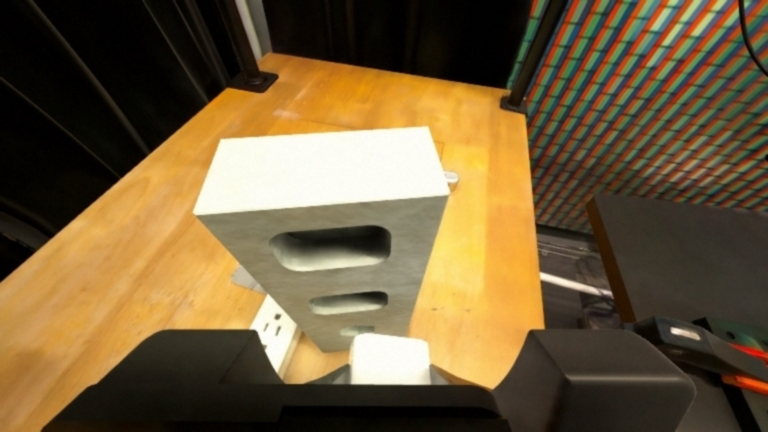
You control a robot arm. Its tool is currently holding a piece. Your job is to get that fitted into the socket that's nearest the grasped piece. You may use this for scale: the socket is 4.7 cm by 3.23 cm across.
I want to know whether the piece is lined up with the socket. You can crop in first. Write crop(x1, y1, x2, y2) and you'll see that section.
crop(220, 142, 510, 432)
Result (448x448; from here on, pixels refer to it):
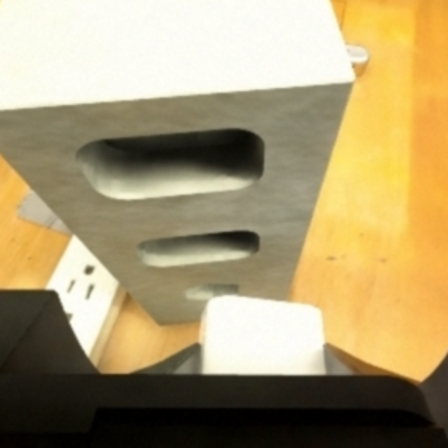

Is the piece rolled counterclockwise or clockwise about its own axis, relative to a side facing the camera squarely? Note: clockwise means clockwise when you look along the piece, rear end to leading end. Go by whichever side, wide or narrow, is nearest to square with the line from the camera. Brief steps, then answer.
Across its leading end, its midline runs from (204, 308) to (314, 321)
Square to the camera, that would run from (203, 314) to (317, 314)
So it's rolled about 16° clockwise
Answer: clockwise

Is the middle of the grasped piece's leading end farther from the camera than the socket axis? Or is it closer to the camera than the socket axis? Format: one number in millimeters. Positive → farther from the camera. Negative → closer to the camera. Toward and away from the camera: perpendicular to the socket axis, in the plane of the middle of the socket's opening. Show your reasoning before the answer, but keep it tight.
Leading end at (260, 314), socket at (199, 249)
Gap along the axis ≈ 25.1 mm
Pushed straight in, it lands at (253, 247)
Its miss has a component of 3.0 px farther from the camera
Scale that way ≈ 0.85 px/mm
Offset = 3.0 / 0.85 = 3.5 mm
Answer: 3.5

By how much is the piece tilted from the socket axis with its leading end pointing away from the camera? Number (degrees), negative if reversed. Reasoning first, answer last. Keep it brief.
If it were straight, the piece would be seen about 79° from end-on
It's seen about 69° from end-on
Its rear end leans 79 - 69 = 10° closer to the camera, so its leading end points farther from the camera
Answer: 10

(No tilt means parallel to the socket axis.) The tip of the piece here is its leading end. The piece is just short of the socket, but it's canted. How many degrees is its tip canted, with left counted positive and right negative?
-7°

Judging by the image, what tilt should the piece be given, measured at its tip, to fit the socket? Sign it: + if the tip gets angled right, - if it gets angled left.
-7°

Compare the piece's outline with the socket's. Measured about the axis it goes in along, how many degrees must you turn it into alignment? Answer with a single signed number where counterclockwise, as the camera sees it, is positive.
+16 degrees

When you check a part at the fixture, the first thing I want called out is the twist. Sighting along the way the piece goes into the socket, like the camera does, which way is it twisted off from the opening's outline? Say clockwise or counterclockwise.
clockwise
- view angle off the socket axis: 71°
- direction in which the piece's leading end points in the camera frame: [0.01, -0.69, 0.72]
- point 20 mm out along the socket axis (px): (201, 304)
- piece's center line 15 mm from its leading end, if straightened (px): (265, 361)
